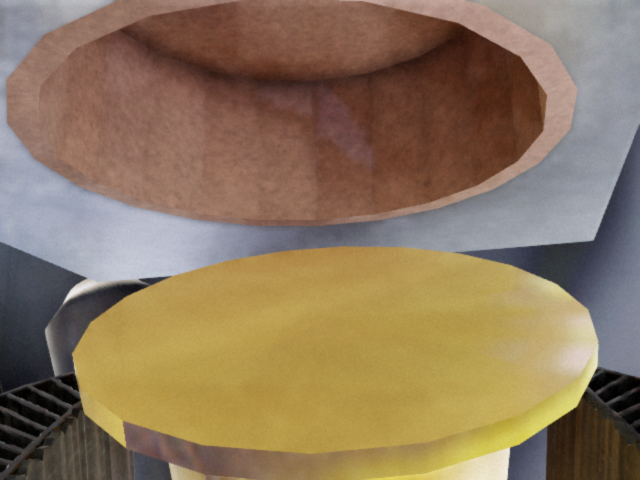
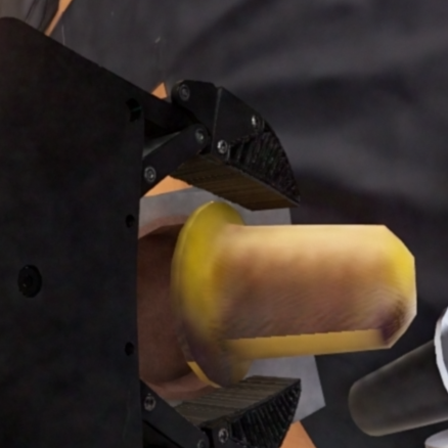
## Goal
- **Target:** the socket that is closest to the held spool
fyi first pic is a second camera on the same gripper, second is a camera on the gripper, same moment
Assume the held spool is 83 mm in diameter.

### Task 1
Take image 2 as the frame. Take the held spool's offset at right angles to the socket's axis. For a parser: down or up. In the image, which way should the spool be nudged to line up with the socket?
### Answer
down

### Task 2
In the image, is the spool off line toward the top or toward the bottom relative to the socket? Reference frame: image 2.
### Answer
Toward the top

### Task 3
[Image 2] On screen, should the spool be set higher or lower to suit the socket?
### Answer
lower

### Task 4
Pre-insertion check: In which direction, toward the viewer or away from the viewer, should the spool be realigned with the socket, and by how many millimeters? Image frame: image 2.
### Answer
Toward the viewer, 4.9 mm

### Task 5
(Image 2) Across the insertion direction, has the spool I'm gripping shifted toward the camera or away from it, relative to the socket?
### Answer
It has shifted away from the camera.

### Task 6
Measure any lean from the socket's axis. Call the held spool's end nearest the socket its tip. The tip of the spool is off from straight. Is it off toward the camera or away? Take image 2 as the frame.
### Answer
toward

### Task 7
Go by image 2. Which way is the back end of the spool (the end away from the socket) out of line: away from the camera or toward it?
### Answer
Away from the camera

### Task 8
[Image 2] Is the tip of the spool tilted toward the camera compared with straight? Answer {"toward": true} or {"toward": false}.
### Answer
{"toward": true}
